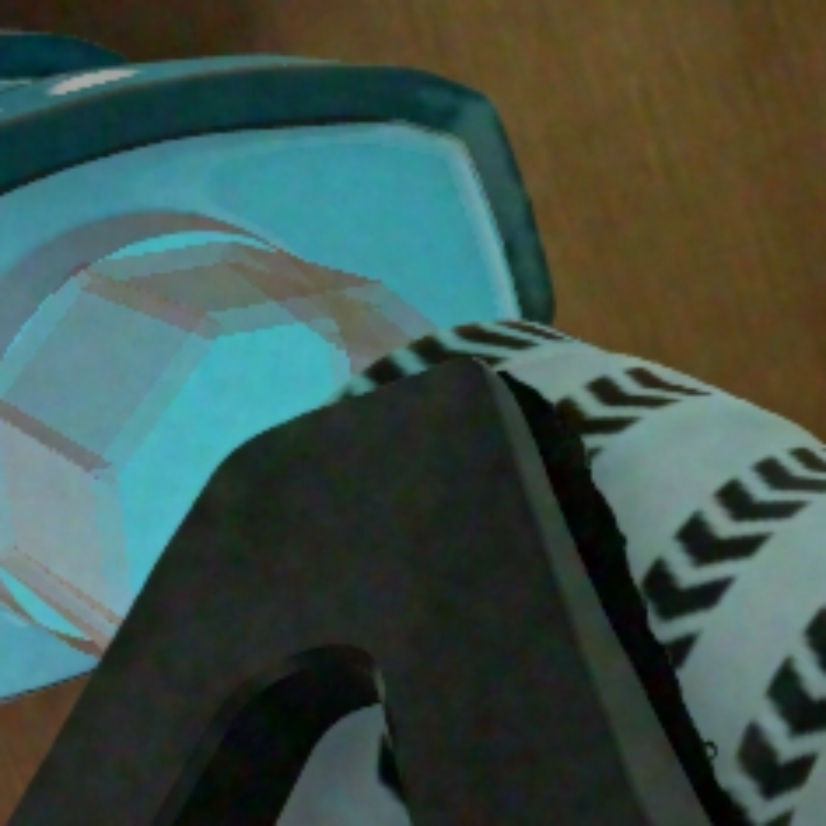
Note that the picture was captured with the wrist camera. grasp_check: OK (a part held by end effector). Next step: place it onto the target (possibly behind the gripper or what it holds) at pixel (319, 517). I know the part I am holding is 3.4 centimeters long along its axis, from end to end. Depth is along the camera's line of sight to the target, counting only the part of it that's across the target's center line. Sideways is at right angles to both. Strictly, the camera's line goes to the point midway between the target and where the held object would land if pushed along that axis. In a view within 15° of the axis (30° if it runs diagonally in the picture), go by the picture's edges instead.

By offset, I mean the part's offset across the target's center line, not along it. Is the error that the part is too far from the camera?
Yes

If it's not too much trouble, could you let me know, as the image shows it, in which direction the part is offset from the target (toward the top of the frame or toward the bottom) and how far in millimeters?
Toward the bottom of the frame, 1.7 mm

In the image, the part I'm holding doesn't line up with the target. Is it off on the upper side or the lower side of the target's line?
lower

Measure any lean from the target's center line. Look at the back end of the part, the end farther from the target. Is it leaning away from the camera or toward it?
Away
